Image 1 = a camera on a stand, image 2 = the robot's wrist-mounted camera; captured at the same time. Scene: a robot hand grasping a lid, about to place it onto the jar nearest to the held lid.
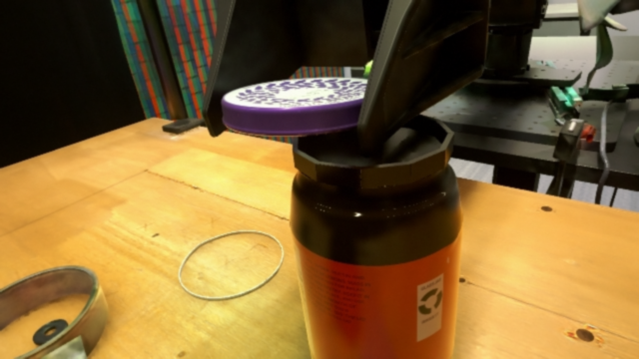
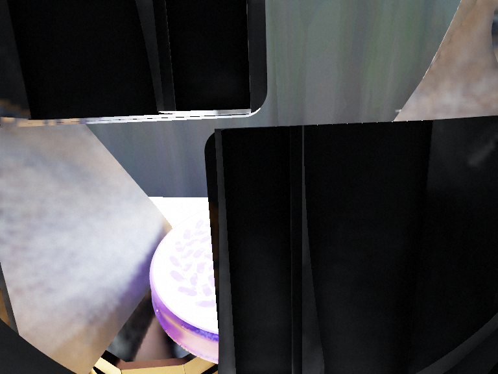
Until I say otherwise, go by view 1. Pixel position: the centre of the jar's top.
(369, 134)
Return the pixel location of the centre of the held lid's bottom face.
(306, 112)
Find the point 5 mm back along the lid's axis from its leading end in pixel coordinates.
(305, 100)
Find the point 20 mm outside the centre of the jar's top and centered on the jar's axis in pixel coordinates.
(367, 81)
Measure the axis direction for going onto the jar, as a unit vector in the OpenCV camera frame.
[0.10, 0.89, 0.45]
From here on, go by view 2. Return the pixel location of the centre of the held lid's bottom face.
(251, 267)
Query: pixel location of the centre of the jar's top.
(176, 285)
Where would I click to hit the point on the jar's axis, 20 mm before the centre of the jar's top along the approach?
(167, 237)
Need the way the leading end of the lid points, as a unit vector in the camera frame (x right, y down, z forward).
[0.04, 0.90, 0.43]
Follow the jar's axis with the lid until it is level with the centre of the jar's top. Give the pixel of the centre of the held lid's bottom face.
(252, 282)
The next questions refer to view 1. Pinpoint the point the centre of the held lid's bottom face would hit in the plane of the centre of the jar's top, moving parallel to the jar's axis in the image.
(308, 127)
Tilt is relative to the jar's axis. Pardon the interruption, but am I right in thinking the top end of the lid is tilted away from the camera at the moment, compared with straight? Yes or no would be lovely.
Yes
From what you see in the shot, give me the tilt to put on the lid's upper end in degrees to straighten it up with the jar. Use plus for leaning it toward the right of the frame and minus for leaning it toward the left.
-2°
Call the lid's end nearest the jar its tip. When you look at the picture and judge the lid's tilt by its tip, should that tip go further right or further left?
The tip should go further right.
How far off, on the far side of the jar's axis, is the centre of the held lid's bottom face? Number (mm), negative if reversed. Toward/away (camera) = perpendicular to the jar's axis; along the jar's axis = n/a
13.5
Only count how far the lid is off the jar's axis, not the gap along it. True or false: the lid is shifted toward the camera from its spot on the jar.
False
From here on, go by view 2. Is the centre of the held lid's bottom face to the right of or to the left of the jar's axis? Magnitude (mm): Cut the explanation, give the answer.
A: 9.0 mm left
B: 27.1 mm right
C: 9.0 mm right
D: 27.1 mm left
B
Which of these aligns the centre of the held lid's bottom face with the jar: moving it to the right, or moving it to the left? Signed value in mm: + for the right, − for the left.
-27.1
